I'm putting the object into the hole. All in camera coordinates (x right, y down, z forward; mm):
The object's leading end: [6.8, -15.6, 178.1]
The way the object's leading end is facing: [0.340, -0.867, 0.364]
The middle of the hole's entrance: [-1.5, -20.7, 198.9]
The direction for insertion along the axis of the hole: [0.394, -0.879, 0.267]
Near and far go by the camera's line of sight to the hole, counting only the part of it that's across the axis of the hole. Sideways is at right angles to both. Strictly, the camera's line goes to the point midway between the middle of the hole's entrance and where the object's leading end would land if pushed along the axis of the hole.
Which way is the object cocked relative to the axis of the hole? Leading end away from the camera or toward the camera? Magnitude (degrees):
6.0° away
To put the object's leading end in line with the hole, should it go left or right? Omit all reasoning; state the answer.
left
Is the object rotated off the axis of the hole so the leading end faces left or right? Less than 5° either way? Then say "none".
none
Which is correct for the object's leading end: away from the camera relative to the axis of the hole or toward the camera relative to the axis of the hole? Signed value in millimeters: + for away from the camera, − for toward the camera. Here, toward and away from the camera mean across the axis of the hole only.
-20.0
